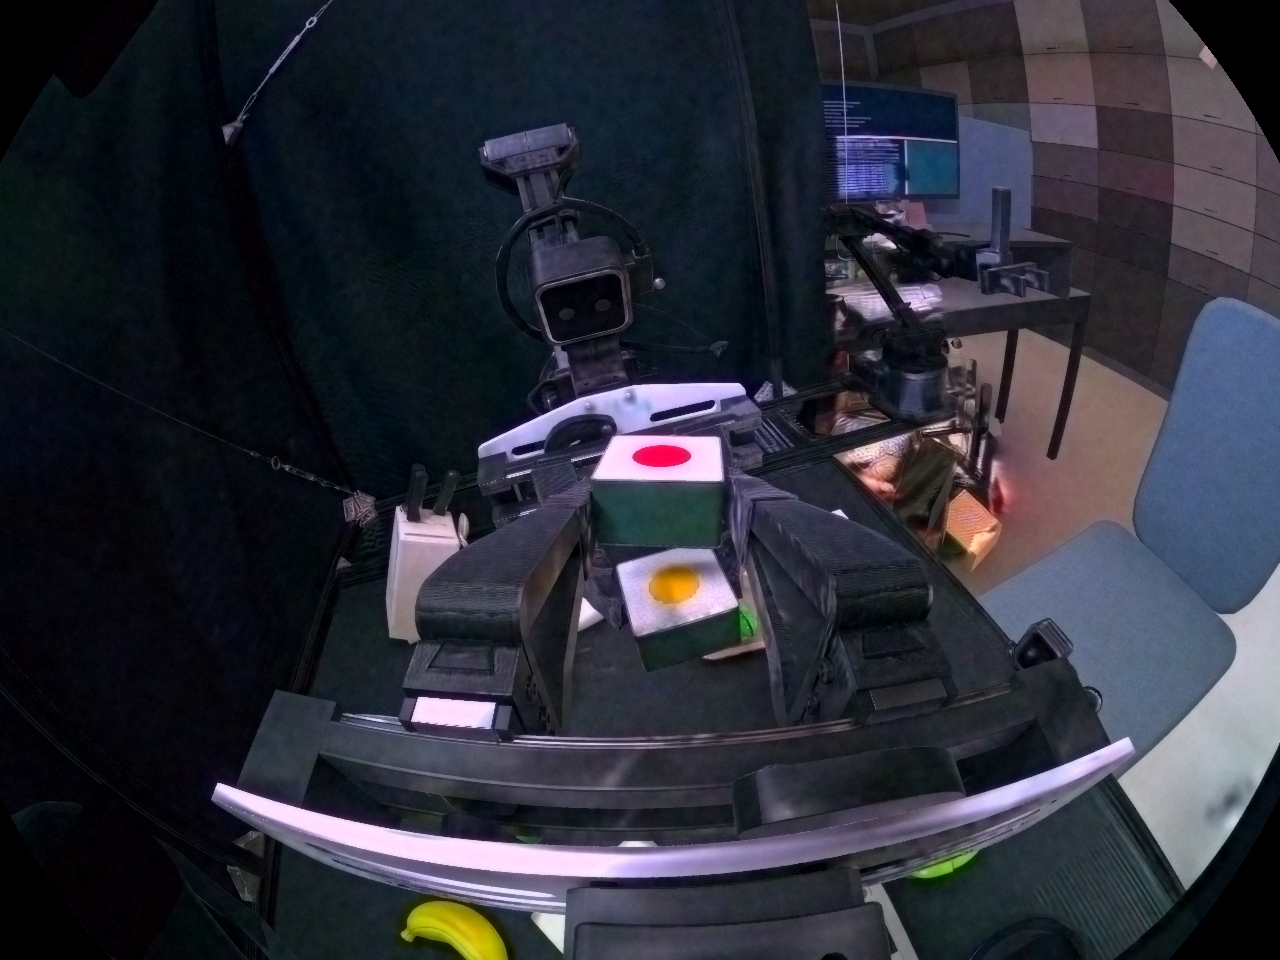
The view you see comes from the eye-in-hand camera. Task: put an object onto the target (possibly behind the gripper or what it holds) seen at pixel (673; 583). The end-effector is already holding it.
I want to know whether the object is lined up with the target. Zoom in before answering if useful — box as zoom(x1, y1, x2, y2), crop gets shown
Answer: zoom(550, 380, 810, 640)
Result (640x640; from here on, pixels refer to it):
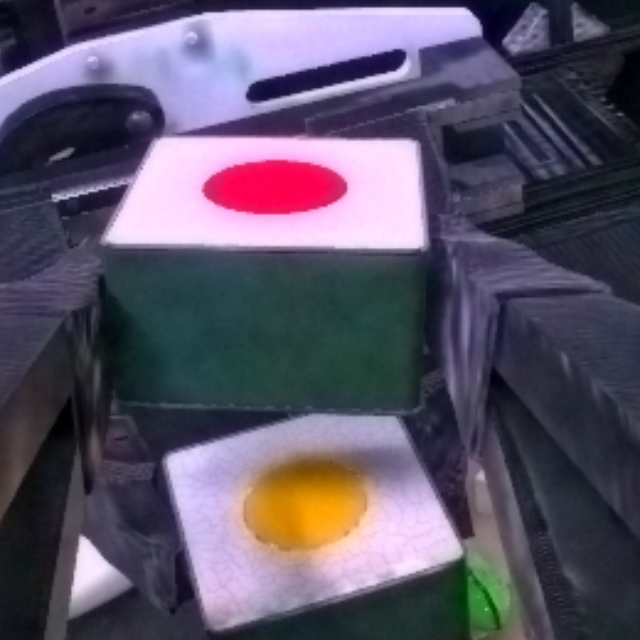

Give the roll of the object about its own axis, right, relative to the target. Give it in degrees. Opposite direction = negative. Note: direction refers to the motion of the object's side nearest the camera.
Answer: -17.9

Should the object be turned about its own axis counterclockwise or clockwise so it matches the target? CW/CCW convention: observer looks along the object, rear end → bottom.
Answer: Counterclockwise

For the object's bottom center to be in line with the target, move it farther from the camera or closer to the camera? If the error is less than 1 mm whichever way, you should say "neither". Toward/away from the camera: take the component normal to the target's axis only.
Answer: Closer

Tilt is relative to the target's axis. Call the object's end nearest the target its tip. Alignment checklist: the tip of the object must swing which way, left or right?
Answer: right

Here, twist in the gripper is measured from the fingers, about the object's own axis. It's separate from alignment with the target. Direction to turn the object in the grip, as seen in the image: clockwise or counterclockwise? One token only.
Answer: counterclockwise

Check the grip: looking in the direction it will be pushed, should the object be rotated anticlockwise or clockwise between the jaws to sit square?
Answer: It should be rotated anticlockwise between the jaws.

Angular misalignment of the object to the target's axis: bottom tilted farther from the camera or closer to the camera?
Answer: Closer

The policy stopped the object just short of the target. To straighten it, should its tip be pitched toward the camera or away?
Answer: Its tip should be pitched away from the camera.

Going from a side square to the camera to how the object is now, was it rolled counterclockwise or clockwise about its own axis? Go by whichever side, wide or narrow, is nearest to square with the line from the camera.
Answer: Clockwise
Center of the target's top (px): [304, 501]
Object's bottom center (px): [277, 339]
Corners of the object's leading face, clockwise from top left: [162, 274], [416, 280], [422, 419], [110, 409]
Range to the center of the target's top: 17.7 cm
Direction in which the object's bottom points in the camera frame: [0.03, 0.91, 0.41]
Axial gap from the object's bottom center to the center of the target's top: 27.7 mm
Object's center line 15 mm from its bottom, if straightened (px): [260, 246]
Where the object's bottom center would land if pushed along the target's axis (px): [304, 483]
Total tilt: 12.7 degrees
